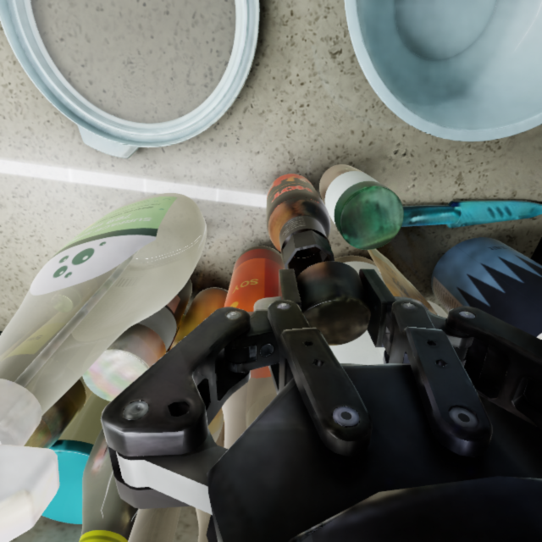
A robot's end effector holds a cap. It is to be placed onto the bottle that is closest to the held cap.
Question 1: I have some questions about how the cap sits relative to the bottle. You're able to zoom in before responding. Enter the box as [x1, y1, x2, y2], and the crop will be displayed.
[260, 210, 380, 330]
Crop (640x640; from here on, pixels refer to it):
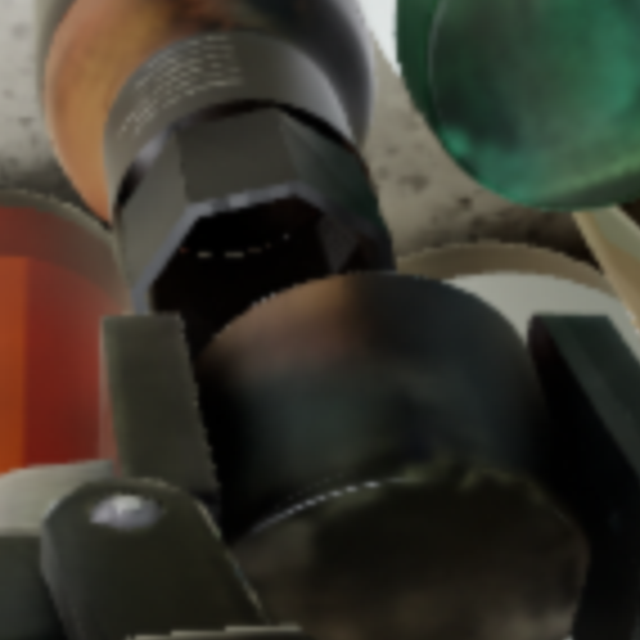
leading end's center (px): [355, 406]
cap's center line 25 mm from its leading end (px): [396, 612]
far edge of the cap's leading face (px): [390, 521]
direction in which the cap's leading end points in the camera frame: [-0.01, -0.66, 0.75]
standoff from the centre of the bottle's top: 13.5 mm
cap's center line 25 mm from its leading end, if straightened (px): [402, 552]
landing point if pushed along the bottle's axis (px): [334, 343]
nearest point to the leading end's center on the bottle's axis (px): [285, 371]

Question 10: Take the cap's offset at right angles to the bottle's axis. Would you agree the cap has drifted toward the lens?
No

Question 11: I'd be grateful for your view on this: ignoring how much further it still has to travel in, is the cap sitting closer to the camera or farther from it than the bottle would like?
farther

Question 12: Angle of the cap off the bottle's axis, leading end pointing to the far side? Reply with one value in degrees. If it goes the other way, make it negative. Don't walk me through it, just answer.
-15
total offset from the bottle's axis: 7.8 mm
